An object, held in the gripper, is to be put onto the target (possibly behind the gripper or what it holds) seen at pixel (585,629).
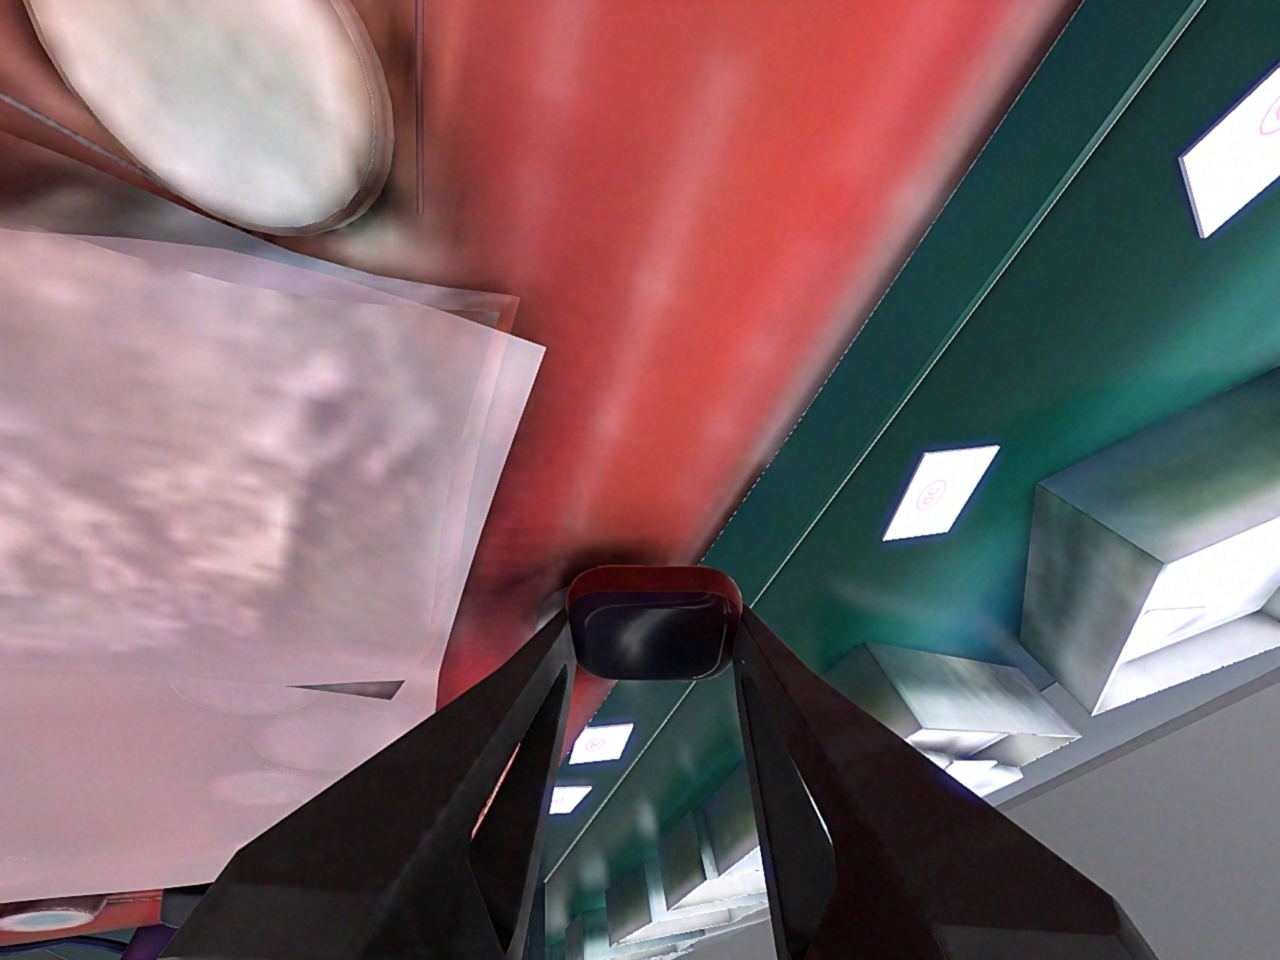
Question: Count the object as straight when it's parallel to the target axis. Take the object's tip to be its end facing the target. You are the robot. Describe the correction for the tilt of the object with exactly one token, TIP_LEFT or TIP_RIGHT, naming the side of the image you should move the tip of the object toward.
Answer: TIP_LEFT
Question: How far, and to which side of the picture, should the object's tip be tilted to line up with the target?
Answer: 11° to the left
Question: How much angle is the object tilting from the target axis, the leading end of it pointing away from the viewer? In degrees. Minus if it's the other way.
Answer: 2
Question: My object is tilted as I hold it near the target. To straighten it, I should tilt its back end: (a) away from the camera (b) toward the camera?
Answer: a
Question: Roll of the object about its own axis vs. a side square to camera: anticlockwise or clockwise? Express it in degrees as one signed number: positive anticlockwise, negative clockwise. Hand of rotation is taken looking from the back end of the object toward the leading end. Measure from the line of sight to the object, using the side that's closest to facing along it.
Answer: 0
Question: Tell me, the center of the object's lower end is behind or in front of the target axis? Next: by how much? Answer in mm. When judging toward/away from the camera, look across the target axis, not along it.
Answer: 15 mm in front
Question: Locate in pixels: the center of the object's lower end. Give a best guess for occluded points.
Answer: [653, 606]
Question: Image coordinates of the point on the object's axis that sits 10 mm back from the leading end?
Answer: [653, 639]
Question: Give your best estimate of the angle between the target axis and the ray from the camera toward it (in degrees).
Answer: 56
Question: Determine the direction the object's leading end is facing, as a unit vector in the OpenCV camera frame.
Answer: [0.02, -0.58, 0.81]
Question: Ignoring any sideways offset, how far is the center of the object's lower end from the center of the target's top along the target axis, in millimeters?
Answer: 7 mm
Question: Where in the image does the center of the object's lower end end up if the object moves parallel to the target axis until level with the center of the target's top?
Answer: [648, 585]
